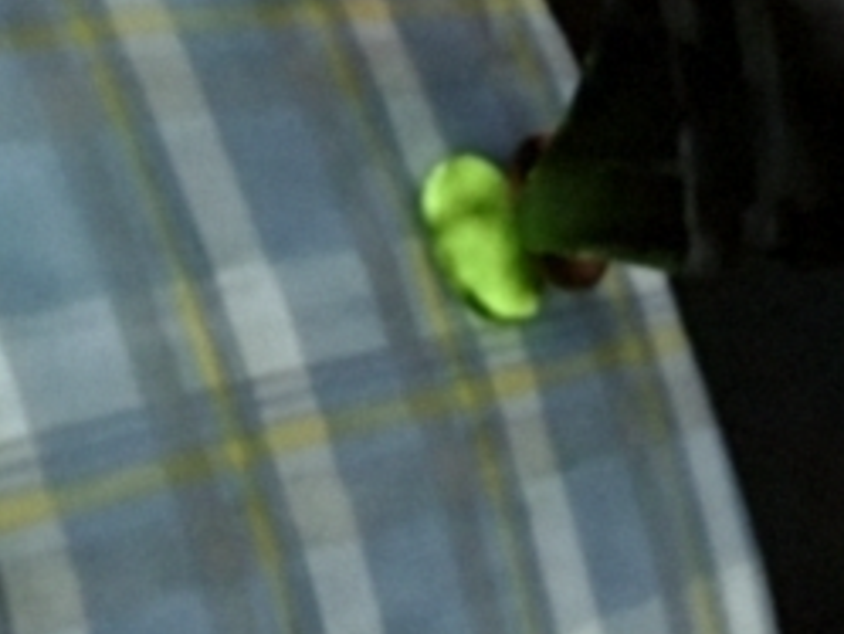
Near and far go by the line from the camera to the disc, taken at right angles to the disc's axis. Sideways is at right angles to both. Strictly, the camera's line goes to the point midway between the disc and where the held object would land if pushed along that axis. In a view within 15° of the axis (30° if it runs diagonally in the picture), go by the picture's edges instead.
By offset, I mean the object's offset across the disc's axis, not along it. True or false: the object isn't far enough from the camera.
False

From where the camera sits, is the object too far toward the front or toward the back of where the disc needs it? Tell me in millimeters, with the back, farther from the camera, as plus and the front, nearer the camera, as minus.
+25 mm

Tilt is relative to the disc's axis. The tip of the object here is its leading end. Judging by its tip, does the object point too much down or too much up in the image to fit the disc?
up
